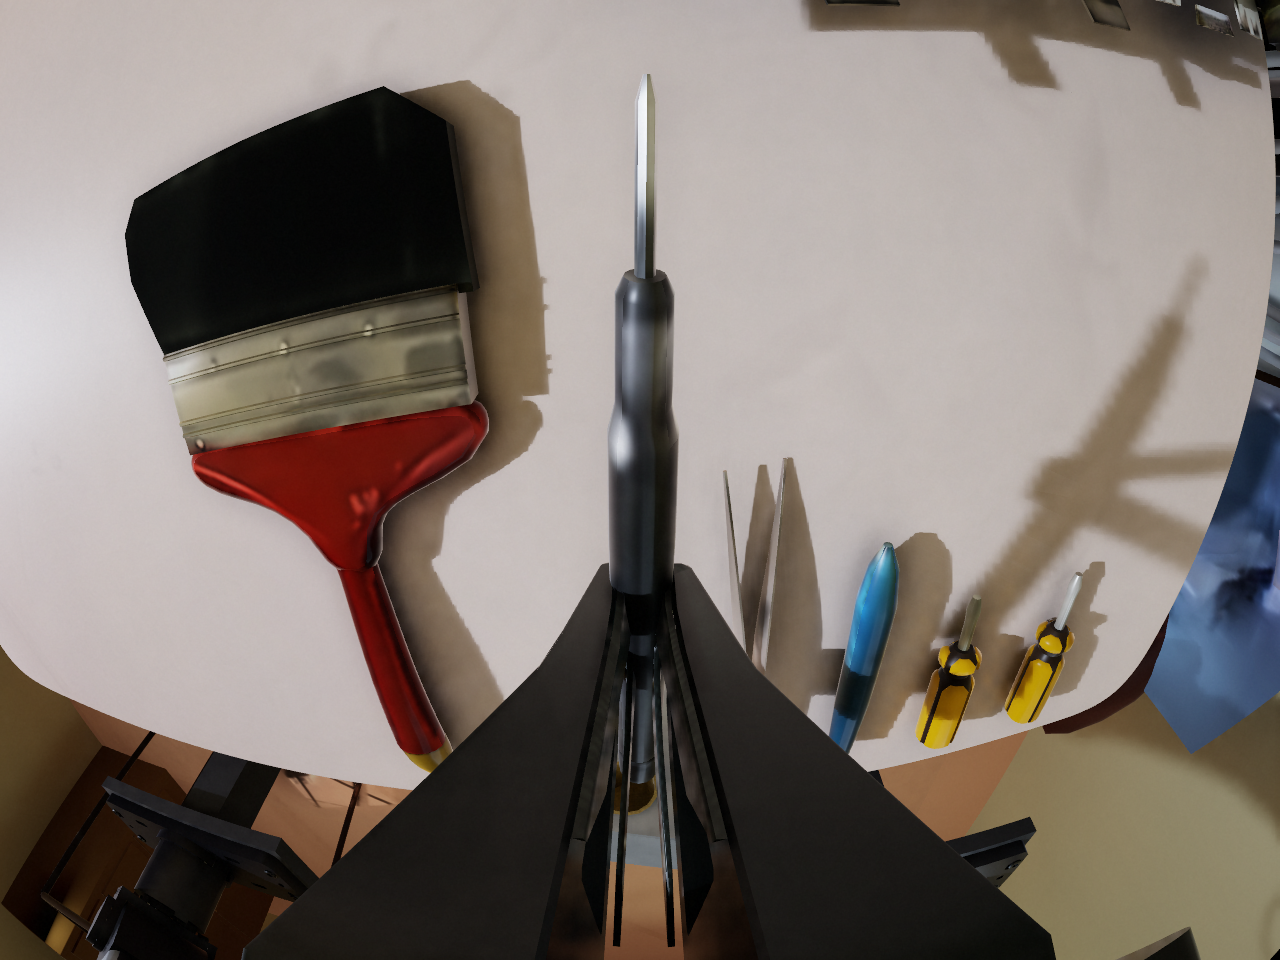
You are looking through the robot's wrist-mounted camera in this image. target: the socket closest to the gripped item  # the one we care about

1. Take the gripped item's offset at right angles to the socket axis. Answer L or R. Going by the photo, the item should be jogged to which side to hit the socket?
L
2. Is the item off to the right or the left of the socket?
It's off to the right.
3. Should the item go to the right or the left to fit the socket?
It should go to the left.
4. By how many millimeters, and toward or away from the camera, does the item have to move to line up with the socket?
2.1 mm toward the camera.
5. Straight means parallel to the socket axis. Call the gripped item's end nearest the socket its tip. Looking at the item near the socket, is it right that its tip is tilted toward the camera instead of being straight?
No
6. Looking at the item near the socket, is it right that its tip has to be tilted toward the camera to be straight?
Yes
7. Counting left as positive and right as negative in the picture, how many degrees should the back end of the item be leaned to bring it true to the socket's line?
2.2°
